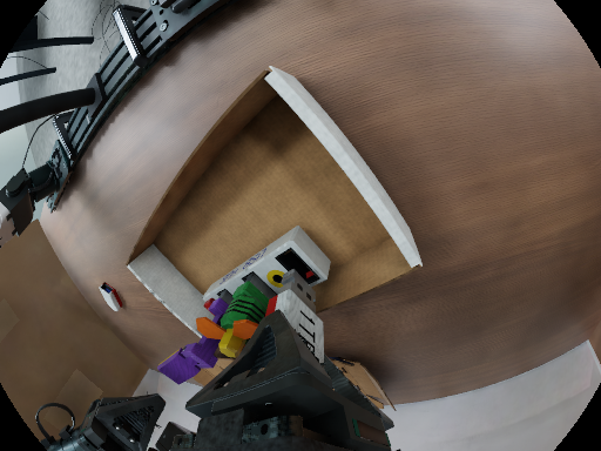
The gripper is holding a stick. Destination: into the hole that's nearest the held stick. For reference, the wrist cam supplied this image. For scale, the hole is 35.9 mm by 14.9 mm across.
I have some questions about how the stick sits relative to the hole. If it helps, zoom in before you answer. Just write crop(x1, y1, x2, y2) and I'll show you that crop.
crop(240, 220, 360, 340)
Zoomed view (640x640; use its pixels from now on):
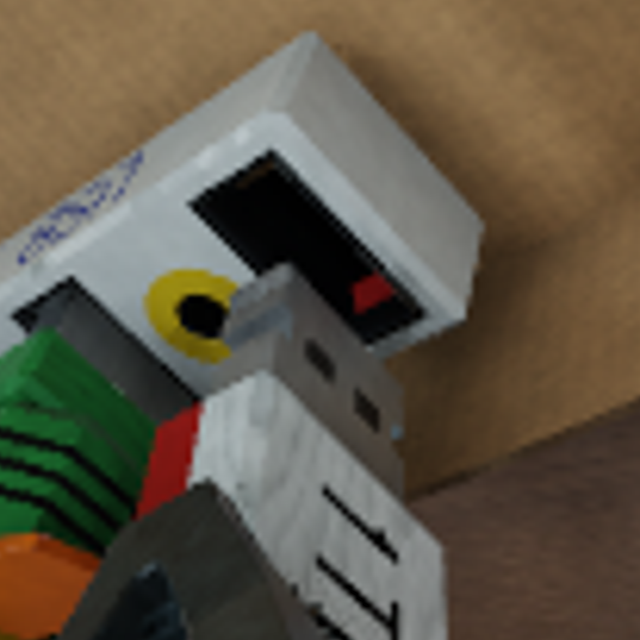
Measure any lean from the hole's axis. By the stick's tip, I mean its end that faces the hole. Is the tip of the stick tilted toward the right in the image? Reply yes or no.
no
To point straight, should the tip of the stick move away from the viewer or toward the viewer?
toward
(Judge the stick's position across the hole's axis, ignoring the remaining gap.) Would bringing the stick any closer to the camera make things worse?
No
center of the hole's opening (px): (308, 260)
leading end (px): (318, 337)
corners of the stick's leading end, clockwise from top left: (231, 289), (288, 254), (402, 381), (346, 411)
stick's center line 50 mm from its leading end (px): (299, 546)
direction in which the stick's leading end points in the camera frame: [0.05, -0.40, 0.92]
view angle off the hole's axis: 42 degrees
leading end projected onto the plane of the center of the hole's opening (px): (330, 300)
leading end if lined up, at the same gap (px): (295, 296)
